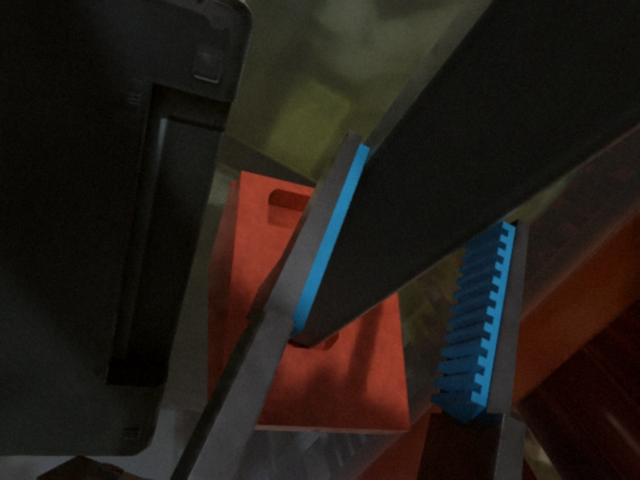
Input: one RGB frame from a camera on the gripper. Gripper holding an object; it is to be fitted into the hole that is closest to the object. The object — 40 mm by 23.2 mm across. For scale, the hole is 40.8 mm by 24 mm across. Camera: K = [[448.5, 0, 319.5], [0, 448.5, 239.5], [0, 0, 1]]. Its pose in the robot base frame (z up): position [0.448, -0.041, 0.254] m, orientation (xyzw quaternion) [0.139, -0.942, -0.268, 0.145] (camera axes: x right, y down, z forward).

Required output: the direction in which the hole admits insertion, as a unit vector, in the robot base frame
[0.00, 0.87, -0.50]
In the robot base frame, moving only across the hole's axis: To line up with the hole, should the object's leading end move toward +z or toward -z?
+z
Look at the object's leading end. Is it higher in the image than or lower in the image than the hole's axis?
Higher
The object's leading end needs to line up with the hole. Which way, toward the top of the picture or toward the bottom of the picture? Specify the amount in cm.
Down, 0.15 cm
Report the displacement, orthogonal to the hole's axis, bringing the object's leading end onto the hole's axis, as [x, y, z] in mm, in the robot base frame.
[-7.2, 0.8, 1.4]
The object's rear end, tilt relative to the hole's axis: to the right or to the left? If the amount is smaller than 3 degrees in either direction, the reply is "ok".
ok
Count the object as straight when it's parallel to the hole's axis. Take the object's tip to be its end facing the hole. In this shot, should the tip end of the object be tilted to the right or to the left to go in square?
It should be tilted to the left.
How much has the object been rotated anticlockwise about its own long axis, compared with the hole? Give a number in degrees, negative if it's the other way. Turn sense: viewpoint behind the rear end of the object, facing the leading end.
-18.3
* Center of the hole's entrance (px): (301, 323)
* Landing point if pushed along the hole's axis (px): (287, 318)
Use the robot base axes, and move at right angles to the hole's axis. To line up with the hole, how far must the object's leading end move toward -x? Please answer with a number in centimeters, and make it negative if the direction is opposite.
0.72
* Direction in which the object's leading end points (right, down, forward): [-0.37, 0.44, 0.82]
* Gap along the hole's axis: 0.68 cm
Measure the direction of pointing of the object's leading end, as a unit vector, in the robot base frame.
[-0.03, 0.87, -0.50]
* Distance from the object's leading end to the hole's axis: 0.73 cm
